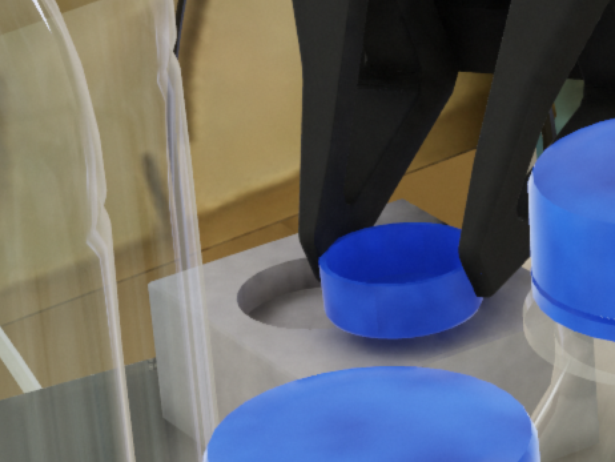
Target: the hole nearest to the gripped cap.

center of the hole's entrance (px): (322, 291)
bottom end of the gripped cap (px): (404, 309)
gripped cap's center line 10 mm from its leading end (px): (399, 258)
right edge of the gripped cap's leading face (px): (483, 301)
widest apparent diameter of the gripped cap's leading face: 159 px
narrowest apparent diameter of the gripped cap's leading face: 64 px
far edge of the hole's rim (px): (319, 255)
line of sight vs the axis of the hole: 65°
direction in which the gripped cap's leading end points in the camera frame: [0.08, 0.91, 0.41]
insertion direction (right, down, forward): [0.07, 0.89, 0.44]
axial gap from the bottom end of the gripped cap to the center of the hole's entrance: 3 mm
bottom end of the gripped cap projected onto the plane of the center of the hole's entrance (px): (405, 323)
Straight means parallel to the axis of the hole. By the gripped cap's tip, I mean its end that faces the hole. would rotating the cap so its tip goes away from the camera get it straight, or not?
yes
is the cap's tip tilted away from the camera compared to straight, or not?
no
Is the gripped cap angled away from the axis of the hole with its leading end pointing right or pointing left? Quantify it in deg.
0°
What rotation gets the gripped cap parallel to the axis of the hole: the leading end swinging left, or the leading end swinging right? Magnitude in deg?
0°
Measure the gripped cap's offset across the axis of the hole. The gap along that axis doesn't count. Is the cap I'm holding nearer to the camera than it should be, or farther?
It's nearer than it should be.
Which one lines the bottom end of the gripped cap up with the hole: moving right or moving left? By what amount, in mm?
15 mm left
